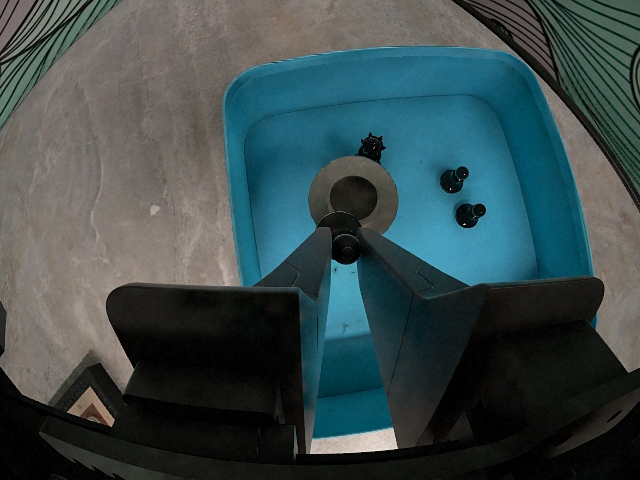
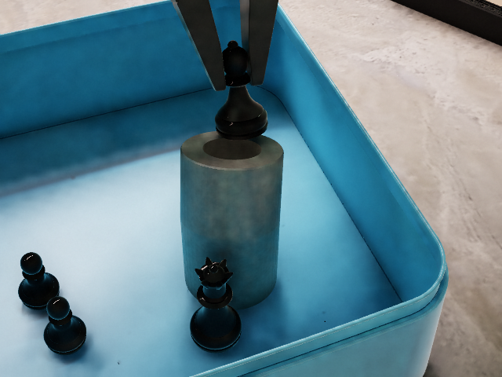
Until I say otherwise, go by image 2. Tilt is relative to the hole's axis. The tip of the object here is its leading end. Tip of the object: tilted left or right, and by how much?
Right by 8°

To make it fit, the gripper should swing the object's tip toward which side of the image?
Left

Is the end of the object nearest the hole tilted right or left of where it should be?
right

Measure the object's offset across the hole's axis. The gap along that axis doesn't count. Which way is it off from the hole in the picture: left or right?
Right

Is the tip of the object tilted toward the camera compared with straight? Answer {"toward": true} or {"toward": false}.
{"toward": false}

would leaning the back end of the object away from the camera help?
yes

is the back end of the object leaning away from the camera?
no

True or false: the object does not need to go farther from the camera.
True
